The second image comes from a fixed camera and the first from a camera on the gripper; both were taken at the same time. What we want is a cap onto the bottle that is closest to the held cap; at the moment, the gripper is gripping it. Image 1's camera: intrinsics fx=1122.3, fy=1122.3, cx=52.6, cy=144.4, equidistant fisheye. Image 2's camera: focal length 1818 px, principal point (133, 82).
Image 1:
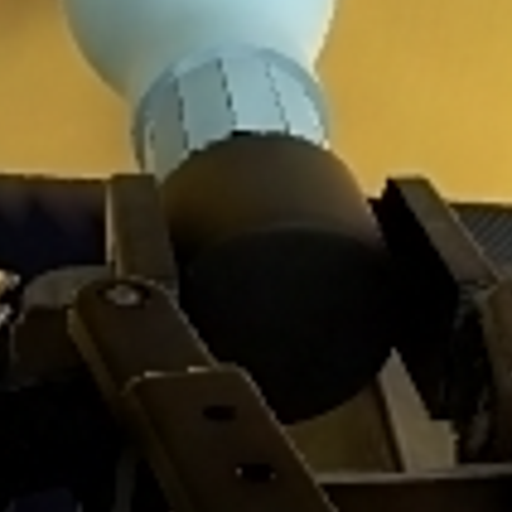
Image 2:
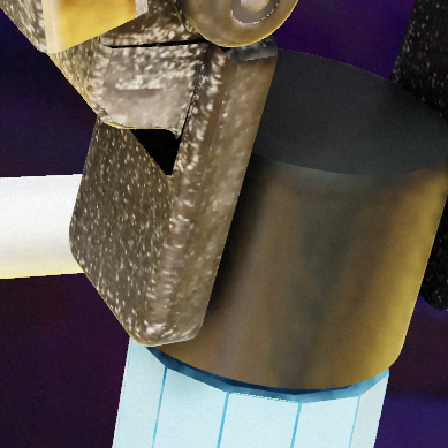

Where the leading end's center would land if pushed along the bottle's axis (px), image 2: (247, 332)
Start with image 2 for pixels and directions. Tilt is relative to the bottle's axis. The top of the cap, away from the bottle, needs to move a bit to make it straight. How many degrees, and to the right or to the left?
2° to the left
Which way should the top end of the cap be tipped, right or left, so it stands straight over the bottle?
It should be tipped left.
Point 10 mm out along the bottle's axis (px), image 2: (273, 263)
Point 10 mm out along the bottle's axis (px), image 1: (257, 250)
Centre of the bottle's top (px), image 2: (259, 338)
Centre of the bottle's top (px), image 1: (249, 214)
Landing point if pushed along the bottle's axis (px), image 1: (252, 222)
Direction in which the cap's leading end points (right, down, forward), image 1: [0.01, -0.45, 0.89]
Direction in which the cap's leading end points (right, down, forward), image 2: [-0.18, 0.91, 0.37]
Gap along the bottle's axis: 3.7 mm
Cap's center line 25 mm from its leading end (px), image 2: (296, 119)
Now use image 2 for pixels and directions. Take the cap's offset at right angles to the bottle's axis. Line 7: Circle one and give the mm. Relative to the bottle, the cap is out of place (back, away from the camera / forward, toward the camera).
Back, away from the camera, 0.9 mm
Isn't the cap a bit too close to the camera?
No
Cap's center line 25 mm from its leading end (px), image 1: (280, 326)
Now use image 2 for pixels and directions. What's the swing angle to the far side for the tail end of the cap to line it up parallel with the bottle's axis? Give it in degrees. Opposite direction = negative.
4
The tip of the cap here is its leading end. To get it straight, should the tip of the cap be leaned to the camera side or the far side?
Lean it 4° to the camera side.
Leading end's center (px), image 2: (252, 305)
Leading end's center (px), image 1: (255, 235)
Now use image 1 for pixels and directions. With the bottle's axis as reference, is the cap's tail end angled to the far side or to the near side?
Near side
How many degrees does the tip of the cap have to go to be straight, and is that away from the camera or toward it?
4°, toward the camera
